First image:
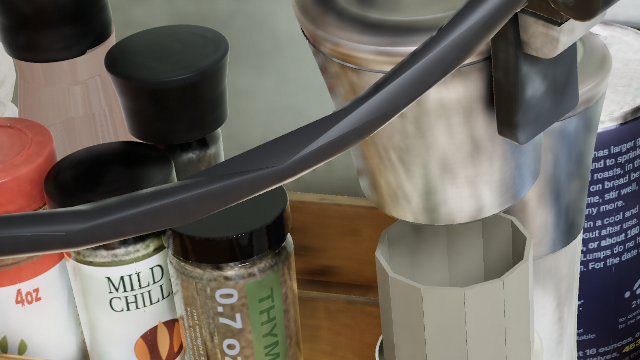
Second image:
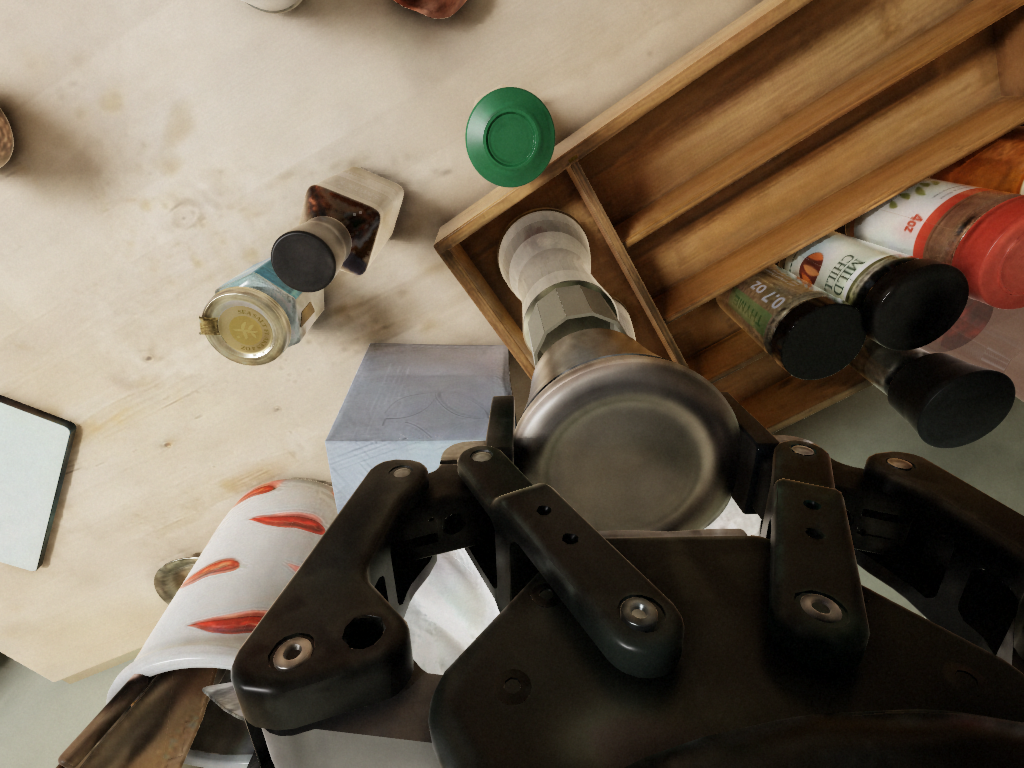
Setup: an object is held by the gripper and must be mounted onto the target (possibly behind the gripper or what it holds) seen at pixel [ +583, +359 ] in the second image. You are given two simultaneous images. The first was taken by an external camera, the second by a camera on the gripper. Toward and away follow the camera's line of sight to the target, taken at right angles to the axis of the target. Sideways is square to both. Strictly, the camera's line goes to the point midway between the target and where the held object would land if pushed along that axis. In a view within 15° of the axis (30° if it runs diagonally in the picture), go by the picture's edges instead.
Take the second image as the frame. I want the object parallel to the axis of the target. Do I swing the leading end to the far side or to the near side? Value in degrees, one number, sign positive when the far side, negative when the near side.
-8.3
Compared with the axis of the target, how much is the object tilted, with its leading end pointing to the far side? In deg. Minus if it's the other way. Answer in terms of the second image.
+8.3
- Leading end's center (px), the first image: (450, 167)
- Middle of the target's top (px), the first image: (453, 245)
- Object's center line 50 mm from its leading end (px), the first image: (427, 7)
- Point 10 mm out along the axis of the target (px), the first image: (451, 214)
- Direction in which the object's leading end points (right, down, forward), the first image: [0.16, 0.78, 0.61]
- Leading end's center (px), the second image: (593, 387)
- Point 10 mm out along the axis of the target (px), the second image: (587, 369)
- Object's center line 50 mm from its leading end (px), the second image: (618, 451)
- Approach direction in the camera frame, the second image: [-0.05, -0.49, 0.87]
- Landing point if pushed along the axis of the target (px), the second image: (582, 359)
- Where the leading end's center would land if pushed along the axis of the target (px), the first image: (454, 246)
